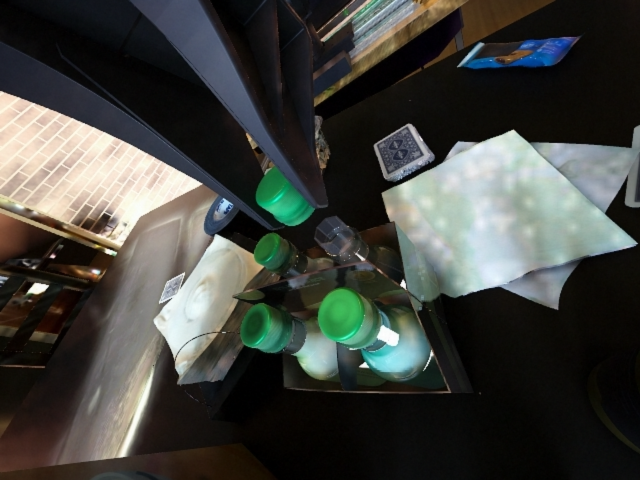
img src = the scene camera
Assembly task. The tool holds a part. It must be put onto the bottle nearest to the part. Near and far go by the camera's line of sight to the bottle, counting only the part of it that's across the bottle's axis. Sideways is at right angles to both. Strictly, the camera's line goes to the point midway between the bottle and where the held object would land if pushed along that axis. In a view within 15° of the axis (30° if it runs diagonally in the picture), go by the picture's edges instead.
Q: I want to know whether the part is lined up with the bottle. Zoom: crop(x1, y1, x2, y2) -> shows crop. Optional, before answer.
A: crop(250, 160, 380, 290)
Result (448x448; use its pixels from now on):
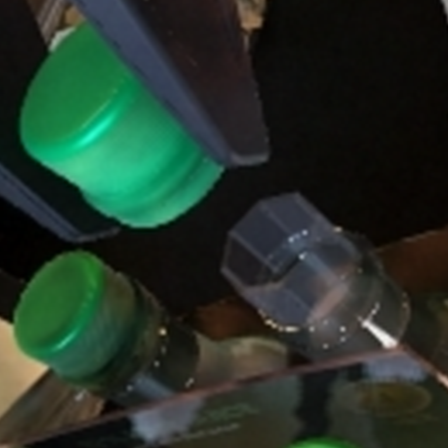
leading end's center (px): (172,154)
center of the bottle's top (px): (268,242)
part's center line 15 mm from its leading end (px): (102,97)
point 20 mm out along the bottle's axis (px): (201,180)
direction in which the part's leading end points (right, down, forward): [0.59, 0.43, 0.69]
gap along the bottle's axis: 28.5 mm
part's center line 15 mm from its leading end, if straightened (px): (105,92)
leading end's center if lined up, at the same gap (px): (167,149)
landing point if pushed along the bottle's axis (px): (273,247)

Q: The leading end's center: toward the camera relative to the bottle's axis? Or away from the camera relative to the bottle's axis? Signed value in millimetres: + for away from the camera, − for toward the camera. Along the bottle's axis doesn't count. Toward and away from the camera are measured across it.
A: -1.8
